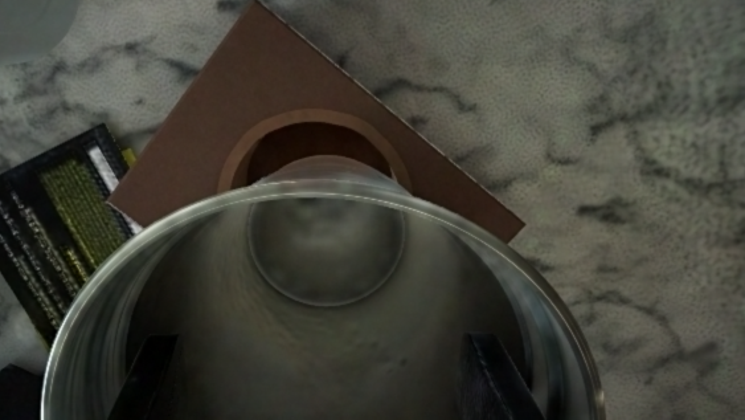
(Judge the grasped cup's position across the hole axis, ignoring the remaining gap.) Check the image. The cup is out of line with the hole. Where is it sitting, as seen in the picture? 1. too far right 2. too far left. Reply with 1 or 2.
1
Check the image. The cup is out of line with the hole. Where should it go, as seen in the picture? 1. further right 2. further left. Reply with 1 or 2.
2
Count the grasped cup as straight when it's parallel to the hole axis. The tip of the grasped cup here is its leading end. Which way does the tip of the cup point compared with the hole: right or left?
Left
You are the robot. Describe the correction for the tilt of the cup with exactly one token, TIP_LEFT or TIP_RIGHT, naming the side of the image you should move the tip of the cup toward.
TIP_RIGHT
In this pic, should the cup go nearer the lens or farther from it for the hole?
Nearer
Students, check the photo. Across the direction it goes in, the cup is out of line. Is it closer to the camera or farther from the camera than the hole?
Farther
